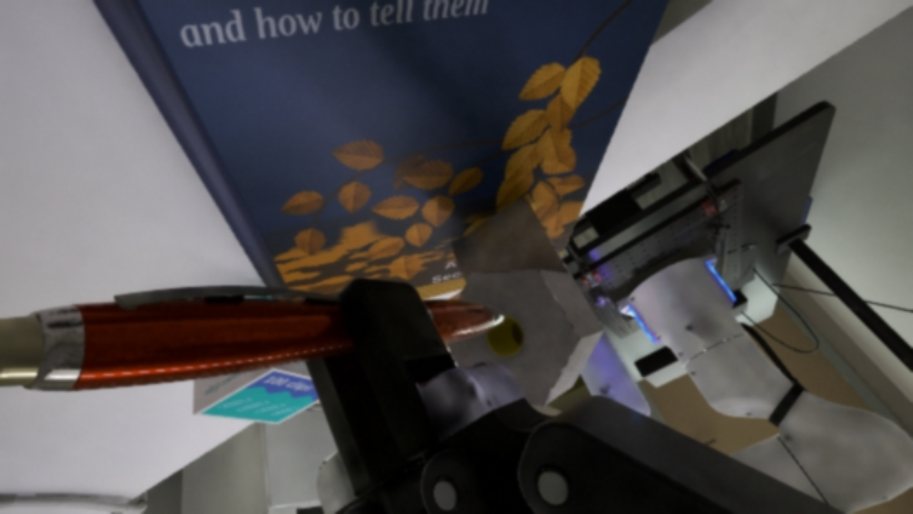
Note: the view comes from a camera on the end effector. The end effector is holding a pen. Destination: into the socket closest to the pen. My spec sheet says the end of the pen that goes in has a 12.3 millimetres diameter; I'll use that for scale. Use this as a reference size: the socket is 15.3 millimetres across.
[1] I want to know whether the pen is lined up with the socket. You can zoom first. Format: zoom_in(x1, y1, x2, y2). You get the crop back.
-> zoom_in(420, 250, 570, 400)
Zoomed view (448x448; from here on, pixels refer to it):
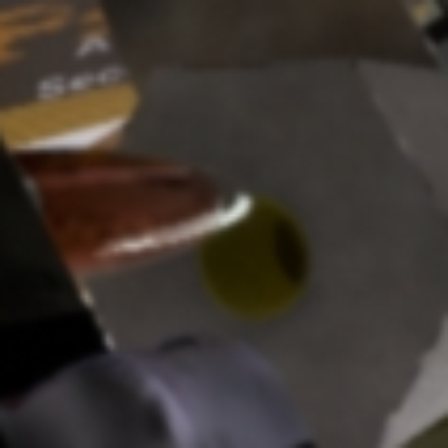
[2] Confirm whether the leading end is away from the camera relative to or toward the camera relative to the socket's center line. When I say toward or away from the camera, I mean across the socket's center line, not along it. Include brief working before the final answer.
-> Leading end at x=238, y=200, socket at x=252, y=257
Gap along the axis ≈ 14.6 mm
Pushed straight in, it lands at x=283, y=195
Its miss has a component of 40.9 px toward the camera
Scale that way ≈ 6.63 px/mm
Offset = 40.9 / 6.63 = 6.2 mm
Final answer: toward
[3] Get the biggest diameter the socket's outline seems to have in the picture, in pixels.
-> 112 px
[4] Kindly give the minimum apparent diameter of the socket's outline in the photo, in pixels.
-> 99 px
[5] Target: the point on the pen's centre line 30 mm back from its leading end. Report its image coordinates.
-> x=119, y=208
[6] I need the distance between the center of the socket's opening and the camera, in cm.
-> 18.1 cm
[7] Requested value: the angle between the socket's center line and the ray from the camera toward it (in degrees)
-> 25°
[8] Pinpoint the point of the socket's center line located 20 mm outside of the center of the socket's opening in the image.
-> x=187, y=271
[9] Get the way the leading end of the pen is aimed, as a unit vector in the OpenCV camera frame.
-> [0.52, 0.09, 0.85]
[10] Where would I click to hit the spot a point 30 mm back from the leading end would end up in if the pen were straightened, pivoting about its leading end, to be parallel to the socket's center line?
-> x=122, y=214
